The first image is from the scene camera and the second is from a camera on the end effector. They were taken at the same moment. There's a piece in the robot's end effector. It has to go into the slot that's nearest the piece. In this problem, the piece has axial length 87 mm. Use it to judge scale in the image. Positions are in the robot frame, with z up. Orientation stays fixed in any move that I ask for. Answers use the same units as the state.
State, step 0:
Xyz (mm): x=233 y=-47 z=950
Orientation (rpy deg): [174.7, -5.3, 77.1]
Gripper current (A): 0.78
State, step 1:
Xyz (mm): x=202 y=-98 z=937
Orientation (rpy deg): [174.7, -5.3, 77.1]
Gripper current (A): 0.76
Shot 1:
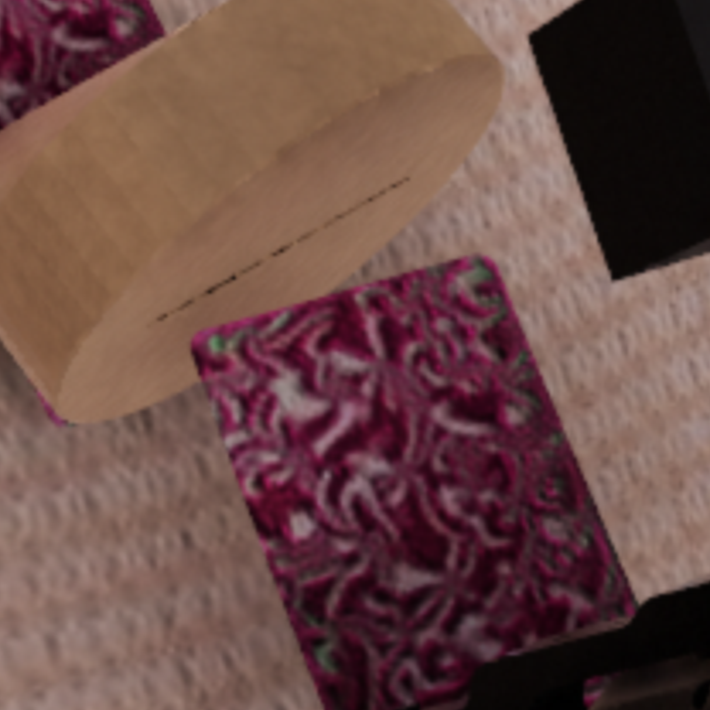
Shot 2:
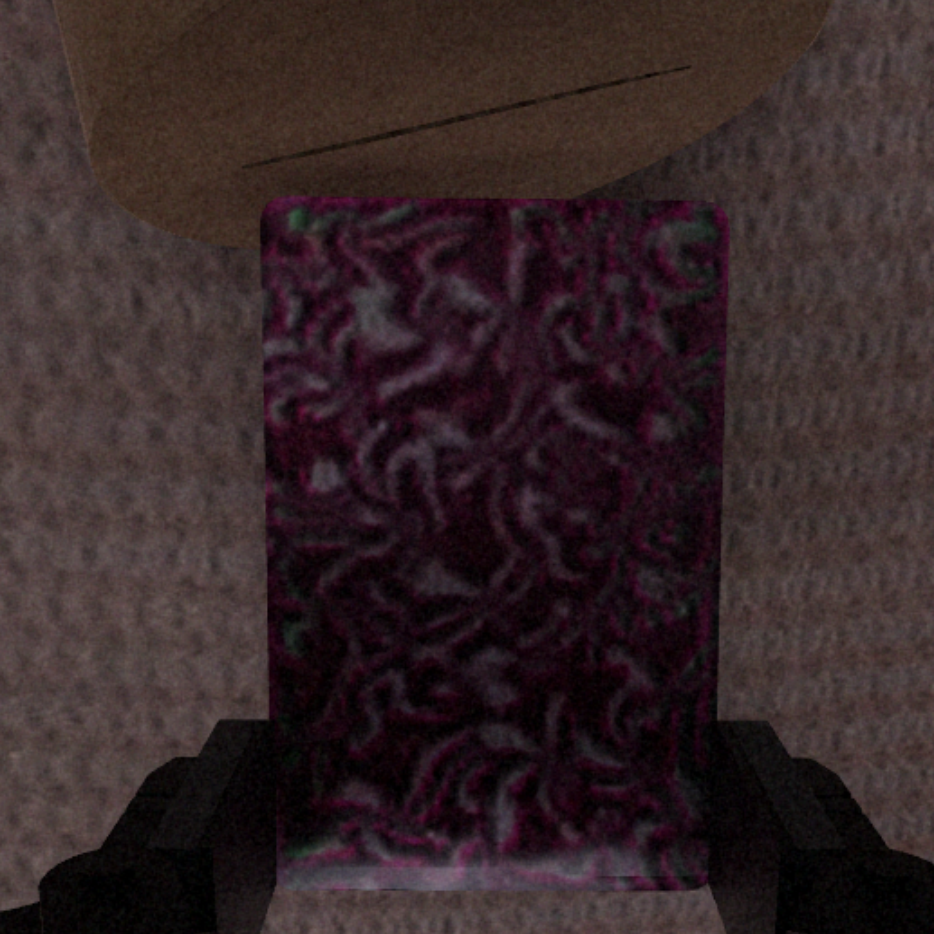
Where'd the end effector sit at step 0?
x=233 y=-47 z=950
